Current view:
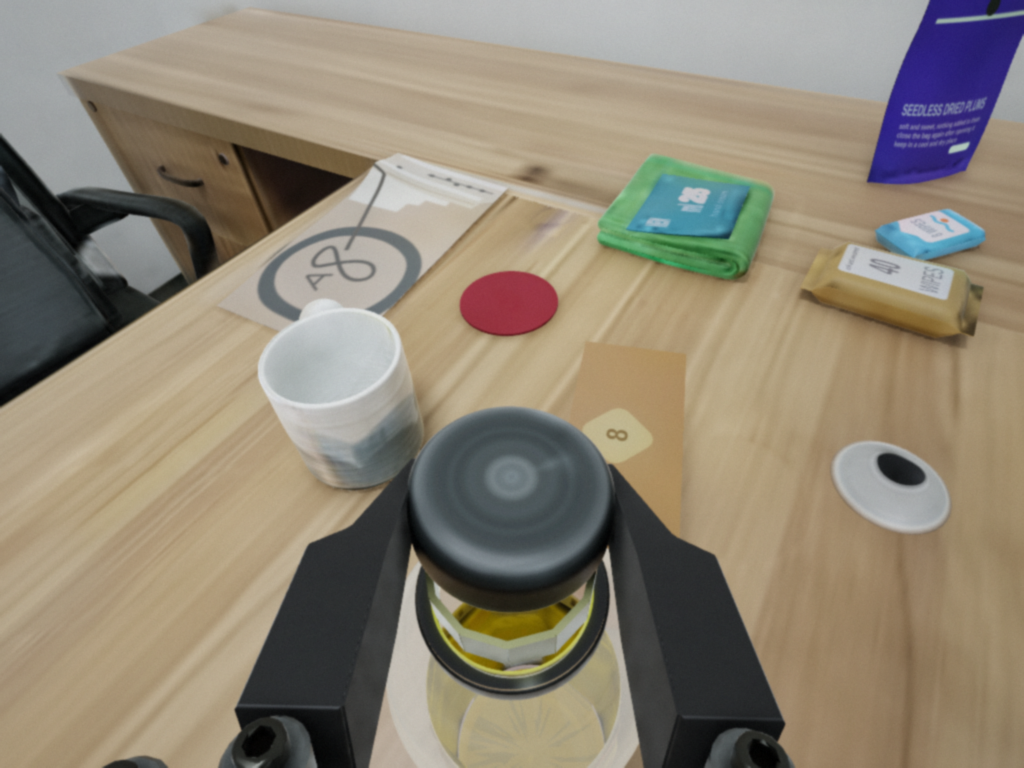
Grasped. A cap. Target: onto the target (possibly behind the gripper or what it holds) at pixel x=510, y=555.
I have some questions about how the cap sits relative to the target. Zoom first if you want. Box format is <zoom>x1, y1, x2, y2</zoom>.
<zoom>310, 320, 730, 740</zoom>
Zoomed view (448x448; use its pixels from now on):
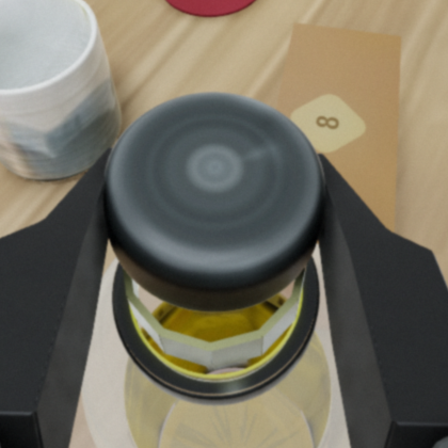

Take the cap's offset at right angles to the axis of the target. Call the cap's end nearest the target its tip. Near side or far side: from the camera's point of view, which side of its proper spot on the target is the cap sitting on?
Far side

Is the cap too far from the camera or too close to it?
Too far from the camera, by 7.5 mm.

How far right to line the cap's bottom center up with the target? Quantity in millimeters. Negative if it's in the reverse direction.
-0.7

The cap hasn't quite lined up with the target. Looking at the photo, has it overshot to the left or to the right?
It has overshot to the right.

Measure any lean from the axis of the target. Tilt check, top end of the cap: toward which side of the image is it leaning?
Right

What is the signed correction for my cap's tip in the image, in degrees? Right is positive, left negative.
3.9°

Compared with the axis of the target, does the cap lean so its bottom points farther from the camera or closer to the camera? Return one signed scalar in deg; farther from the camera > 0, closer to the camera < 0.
-0.9

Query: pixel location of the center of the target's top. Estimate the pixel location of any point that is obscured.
[214, 251]

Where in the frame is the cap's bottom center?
[213, 206]

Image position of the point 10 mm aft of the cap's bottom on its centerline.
[214, 178]

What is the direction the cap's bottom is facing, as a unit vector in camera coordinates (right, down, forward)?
[-0.02, 0.69, 0.72]

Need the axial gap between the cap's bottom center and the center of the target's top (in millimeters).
3.2

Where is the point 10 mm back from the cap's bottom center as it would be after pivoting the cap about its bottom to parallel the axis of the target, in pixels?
[210, 179]

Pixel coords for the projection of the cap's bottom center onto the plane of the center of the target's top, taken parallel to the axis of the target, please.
[214, 215]
